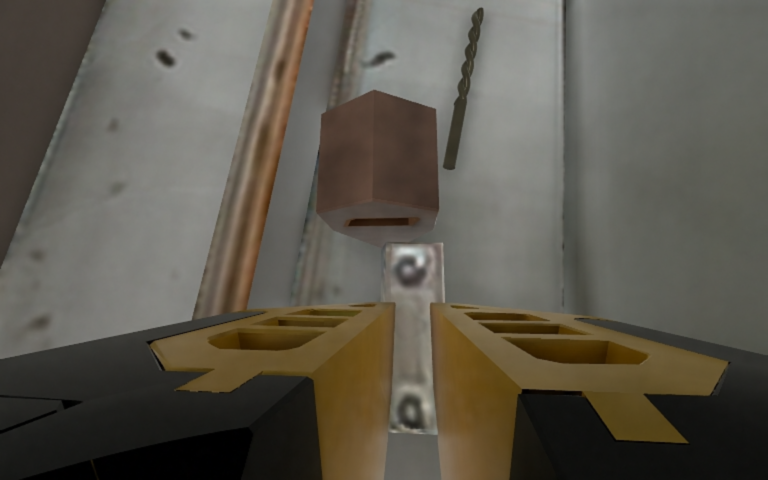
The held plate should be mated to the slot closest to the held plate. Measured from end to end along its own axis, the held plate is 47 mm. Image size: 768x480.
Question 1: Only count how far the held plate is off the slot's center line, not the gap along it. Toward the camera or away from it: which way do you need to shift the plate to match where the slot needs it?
Toward
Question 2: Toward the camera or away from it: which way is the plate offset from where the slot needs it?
Away
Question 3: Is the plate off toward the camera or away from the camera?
away from the camera
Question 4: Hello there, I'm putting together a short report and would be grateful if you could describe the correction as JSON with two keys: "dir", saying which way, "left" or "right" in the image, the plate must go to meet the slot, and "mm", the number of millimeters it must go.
{"dir": "left", "mm": 8.3}
